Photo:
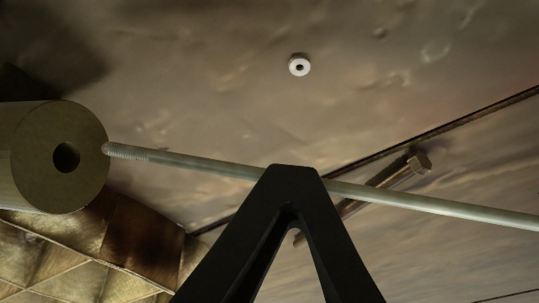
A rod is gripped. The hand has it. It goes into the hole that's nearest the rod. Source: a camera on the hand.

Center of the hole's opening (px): (66, 157)
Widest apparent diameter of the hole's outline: 31 px
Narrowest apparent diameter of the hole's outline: 27 px
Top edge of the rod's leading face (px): (104, 140)
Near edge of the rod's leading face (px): (99, 147)
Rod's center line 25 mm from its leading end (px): (178, 160)
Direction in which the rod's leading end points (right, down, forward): [-0.98, -0.17, 0.08]
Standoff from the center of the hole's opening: 13.0 mm
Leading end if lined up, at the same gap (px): (95, 158)
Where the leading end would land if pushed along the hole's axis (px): (74, 146)

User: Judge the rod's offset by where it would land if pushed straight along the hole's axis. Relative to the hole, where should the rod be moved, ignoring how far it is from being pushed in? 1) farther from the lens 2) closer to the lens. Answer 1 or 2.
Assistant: 2

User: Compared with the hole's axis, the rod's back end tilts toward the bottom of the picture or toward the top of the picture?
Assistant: Down

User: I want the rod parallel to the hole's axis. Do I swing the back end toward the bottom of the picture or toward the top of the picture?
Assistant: Up

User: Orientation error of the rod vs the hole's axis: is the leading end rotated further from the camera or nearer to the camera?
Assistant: Nearer

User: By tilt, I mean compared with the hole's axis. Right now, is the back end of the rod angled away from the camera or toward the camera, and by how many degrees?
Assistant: Away from the camera, 20 degrees
